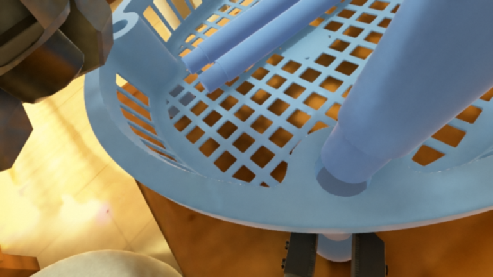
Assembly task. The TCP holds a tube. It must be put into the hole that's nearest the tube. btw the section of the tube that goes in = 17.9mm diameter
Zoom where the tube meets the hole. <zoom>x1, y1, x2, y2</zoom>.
<zoom>253, 10, 493, 250</zoom>
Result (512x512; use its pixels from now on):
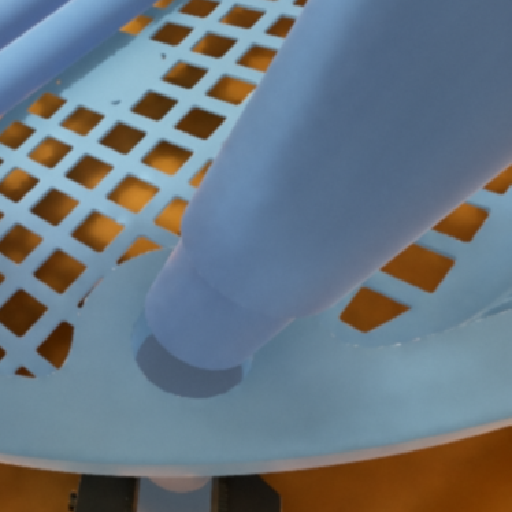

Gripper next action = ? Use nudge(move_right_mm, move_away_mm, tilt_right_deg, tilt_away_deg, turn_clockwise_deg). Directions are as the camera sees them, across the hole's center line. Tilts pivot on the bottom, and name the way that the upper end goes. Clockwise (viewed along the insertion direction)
nudge(-0.7, -2.6, -18, -8, 0)
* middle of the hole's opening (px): (190, 342)
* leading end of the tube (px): (198, 320)
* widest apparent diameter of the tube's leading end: 119 px
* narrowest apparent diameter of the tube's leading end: 88 px
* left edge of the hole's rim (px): (132, 332)
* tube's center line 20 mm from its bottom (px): (261, 246)
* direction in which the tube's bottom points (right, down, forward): [-0.06, 0.56, 0.83]
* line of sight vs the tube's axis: 38 deg
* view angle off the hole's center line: 24 deg
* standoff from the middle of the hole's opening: 3.3 mm
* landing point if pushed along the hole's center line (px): (196, 329)
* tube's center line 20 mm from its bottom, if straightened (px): (208, 252)
